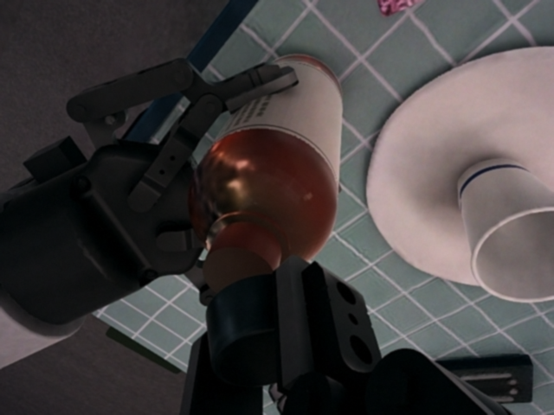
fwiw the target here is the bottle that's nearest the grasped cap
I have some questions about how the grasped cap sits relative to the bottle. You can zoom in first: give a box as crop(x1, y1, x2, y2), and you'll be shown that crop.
crop(130, 155, 390, 415)
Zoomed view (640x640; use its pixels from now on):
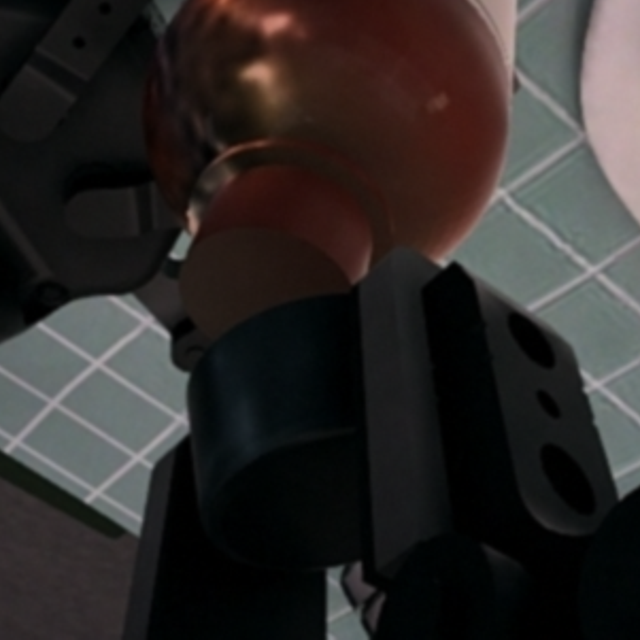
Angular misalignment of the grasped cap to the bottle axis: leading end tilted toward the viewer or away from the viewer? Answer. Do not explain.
toward
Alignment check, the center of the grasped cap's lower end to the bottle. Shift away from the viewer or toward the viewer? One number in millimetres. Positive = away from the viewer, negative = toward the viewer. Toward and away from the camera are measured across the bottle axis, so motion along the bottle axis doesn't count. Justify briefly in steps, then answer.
Leading end at (316, 377), bottle at (266, 299)
Gap along the axis ≈ 17.1 mm
Pushed straight on, it lands at (341, 280)
Its miss has a component of 38.8 px toward the viewer
Scale that way ≈ 5.41 px/mm
Offset = 38.8 / 5.41 = 7.2 mm
Answer: +7.2
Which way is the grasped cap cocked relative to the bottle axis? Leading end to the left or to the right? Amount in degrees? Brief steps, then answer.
Leading end at (316, 377)
10 mm back along its center line: (333, 452)
If it were straight, that would be at (299, 446)
The difference has a component of 34.5 px to the right
At about 9.05 px/mm, that's 34.5 / 9.05 = 3.8 mm
Its back end leans asin(3.8 / 10) = 22° that way, so its leading end points to the left
Answer: 22° left
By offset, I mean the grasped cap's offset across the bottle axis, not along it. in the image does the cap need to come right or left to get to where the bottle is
left
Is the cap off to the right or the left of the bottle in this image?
The right
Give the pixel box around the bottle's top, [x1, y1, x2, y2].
[178, 227, 356, 364]
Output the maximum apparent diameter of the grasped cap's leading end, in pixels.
261
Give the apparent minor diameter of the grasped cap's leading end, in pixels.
151
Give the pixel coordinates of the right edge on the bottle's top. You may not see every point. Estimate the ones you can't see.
(355, 325)
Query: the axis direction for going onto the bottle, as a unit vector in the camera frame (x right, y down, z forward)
[0.15, -0.54, 0.82]
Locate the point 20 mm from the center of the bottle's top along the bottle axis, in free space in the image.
(228, 413)
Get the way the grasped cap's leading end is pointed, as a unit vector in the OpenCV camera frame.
[-0.21, -0.64, 0.74]
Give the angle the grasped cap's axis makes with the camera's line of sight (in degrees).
56
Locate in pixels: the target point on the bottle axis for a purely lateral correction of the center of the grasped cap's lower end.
(234, 395)
